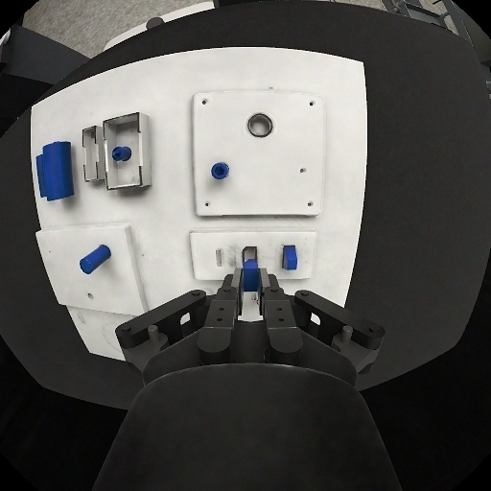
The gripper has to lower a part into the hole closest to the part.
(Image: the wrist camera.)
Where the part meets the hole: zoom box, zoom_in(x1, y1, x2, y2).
zoom_in(200, 220, 300, 320)
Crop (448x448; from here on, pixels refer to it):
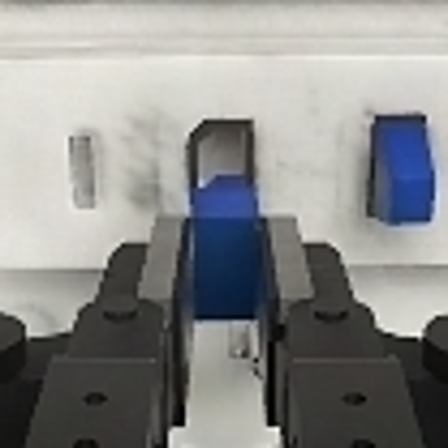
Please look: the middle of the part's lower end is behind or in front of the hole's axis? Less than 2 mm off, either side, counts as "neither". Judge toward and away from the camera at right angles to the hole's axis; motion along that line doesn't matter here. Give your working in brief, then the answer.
Leading end at (222, 215), hole at (220, 170)
Gap along the axis ≈ 9.9 mm
Pushed straight in, it lands at (221, 194)
Its miss has a component of 23.4 px away from the viewer
Scale that way ≈ 4.31 px/mm
Offset = 23.4 / 4.31 = 5.4 mm
Answer: behind
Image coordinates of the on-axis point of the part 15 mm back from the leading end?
(224, 246)
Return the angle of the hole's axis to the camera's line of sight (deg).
24
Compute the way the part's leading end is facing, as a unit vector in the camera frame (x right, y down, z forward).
[-0.01, -0.30, 0.95]
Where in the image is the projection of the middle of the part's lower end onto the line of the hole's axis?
(221, 191)
